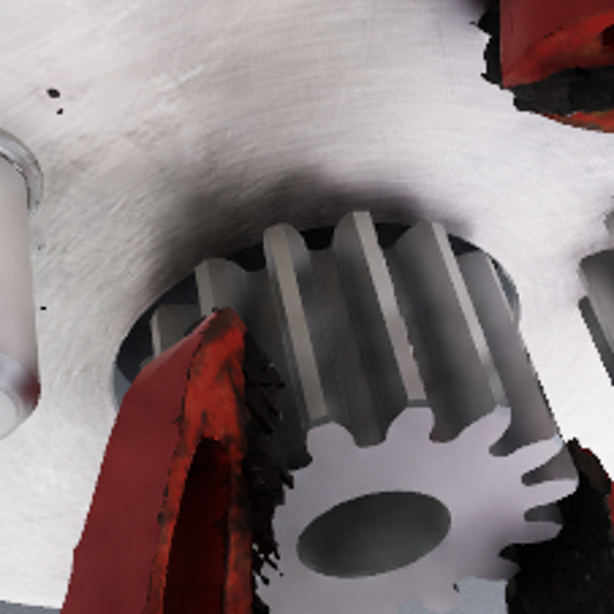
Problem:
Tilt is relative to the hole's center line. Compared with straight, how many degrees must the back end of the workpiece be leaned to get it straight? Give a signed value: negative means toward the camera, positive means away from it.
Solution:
+5.0°
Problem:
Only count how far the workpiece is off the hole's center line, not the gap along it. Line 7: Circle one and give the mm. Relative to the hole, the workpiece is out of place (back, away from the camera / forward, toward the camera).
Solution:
Forward, toward the camera, 10 mm
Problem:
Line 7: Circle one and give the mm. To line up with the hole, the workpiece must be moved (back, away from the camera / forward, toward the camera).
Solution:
Back, away from the camera, 10 mm
